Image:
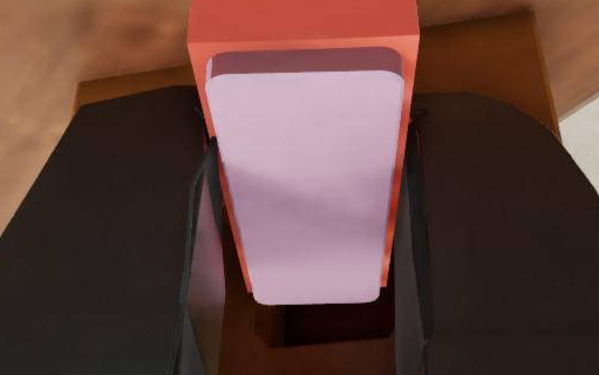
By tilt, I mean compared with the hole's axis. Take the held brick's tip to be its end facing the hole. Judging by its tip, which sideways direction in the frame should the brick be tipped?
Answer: Right

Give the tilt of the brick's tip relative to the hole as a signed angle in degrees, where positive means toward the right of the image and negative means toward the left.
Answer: -13°

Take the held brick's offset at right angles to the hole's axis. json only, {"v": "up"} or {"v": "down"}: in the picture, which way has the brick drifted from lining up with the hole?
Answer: {"v": "up"}
